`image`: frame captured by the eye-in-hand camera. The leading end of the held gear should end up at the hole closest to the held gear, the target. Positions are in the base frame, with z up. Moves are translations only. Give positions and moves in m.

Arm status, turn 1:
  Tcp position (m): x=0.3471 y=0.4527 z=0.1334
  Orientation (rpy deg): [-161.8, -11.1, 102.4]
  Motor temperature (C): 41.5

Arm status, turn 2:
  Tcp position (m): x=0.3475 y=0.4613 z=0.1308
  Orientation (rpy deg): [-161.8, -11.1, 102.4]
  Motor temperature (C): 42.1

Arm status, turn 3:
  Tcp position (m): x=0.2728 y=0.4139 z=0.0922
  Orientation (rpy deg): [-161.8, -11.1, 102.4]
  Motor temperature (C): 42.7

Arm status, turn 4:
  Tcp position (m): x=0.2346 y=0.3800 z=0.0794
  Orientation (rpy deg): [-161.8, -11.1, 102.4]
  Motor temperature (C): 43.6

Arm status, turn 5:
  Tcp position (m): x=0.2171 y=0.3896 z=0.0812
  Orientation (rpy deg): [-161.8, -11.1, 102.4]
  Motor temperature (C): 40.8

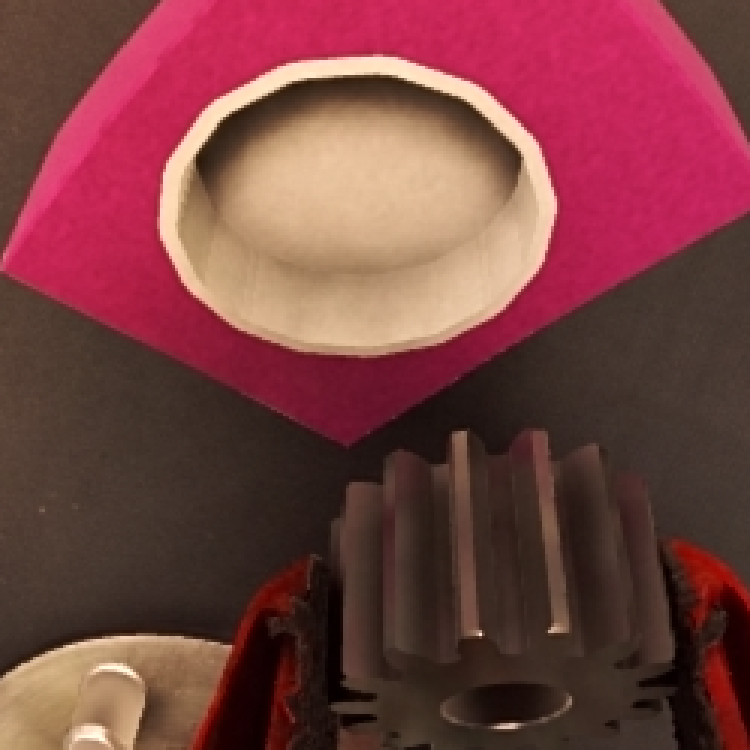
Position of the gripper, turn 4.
x=0.2346 y=0.3800 z=0.0794
